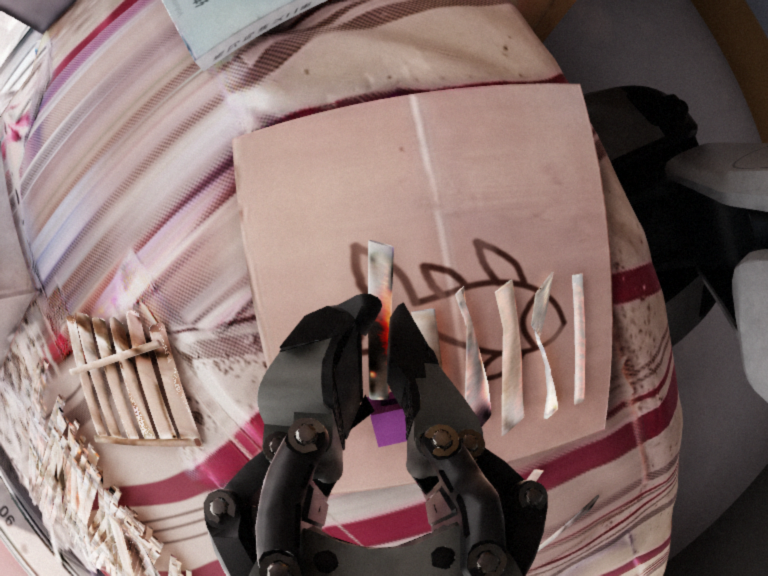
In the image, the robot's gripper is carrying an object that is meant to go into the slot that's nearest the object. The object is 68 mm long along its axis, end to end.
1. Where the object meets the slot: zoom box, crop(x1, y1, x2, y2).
crop(320, 320, 430, 430)
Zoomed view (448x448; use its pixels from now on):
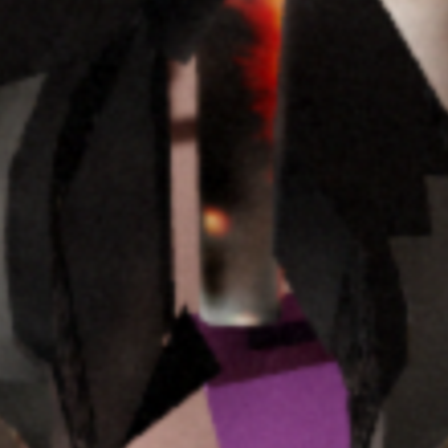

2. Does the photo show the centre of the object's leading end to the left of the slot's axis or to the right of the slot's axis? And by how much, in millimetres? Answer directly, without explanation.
4.1 mm left

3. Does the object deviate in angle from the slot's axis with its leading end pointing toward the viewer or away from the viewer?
toward

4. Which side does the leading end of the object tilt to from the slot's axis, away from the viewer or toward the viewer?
toward

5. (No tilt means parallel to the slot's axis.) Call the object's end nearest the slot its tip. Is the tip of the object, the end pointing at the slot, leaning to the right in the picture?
No

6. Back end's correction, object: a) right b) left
b

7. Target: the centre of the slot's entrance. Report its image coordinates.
(284, 334)

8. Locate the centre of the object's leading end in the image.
(241, 320)

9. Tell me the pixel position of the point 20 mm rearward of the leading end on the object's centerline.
(244, 164)

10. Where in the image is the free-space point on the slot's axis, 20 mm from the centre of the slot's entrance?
(258, 194)

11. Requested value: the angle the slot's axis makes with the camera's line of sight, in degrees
43

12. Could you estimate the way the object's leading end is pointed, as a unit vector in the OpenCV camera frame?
[-0.02, 0.92, 0.38]

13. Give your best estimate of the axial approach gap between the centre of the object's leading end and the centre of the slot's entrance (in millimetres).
1.8

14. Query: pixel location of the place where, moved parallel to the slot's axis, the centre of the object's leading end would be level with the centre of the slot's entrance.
(243, 331)

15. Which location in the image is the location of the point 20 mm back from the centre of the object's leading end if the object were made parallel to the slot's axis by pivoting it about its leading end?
(211, 178)

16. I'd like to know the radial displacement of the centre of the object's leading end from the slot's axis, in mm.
4.4
